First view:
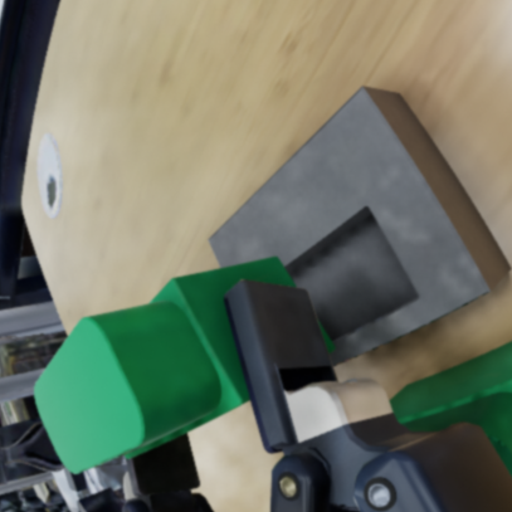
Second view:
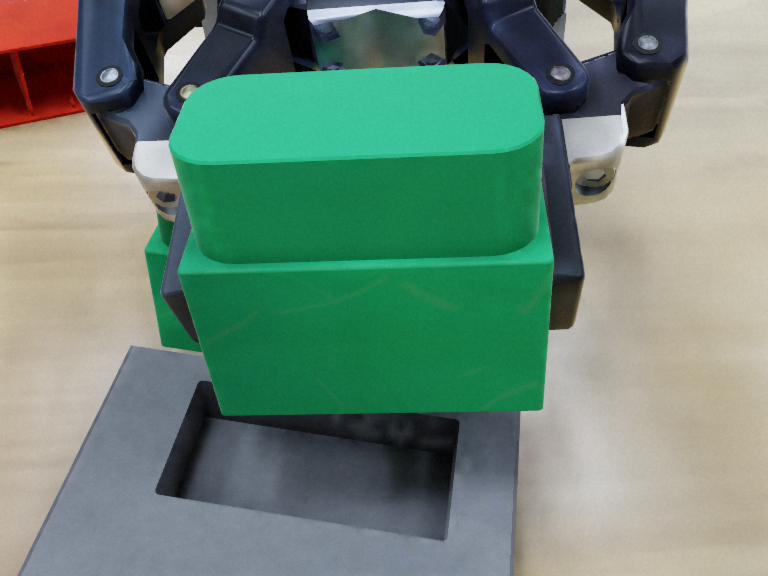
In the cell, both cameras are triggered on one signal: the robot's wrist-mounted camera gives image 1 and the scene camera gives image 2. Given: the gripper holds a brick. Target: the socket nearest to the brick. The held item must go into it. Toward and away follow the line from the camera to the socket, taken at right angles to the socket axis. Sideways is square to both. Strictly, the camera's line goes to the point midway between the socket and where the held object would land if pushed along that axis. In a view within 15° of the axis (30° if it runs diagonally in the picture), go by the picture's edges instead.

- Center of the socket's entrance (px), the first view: (324, 294)
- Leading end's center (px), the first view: (240, 349)
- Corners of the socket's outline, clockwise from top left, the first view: (253, 288), (367, 204), (420, 298), (289, 362)
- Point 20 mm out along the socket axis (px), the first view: (285, 310)
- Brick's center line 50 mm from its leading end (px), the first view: (103, 400)
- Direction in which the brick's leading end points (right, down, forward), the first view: [0.63, 0.01, 0.78]
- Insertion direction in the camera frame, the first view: [0.72, -0.06, 0.69]
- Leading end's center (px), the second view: (383, 355)
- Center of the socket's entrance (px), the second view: (314, 455)
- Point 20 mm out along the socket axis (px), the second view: (314, 400)
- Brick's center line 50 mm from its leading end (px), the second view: (360, 151)
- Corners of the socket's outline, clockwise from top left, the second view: (199, 379), (460, 419), (447, 541), (153, 493)
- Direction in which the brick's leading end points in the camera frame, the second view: [0.08, 0.74, 0.67]
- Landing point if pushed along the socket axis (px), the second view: (375, 447)
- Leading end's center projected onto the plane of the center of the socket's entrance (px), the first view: (306, 320)
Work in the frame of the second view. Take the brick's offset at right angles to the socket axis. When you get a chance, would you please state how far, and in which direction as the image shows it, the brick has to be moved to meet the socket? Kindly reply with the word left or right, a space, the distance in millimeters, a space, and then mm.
left 14 mm
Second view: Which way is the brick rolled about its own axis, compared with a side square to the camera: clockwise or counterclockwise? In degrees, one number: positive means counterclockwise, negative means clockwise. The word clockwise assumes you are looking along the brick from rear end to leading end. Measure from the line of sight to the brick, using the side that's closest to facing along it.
-7
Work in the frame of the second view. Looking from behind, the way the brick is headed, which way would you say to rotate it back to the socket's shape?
Clockwise.
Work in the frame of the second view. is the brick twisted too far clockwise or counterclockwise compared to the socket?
counterclockwise
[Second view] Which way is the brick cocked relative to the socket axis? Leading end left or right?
Right
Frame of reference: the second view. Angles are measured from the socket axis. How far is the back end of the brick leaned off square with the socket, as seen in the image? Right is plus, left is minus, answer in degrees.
-8°
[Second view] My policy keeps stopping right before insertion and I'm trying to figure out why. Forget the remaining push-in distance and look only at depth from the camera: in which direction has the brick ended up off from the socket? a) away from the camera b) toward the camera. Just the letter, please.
a
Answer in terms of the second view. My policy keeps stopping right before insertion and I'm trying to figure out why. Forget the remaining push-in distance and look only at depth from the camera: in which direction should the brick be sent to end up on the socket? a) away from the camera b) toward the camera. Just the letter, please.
b
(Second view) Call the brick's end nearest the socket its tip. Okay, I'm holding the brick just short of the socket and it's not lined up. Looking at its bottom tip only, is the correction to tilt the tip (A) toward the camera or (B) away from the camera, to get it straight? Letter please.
B
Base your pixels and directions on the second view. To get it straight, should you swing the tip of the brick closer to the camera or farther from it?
farther
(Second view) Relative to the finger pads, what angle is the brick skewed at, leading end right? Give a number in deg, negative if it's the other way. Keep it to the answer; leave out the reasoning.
-1
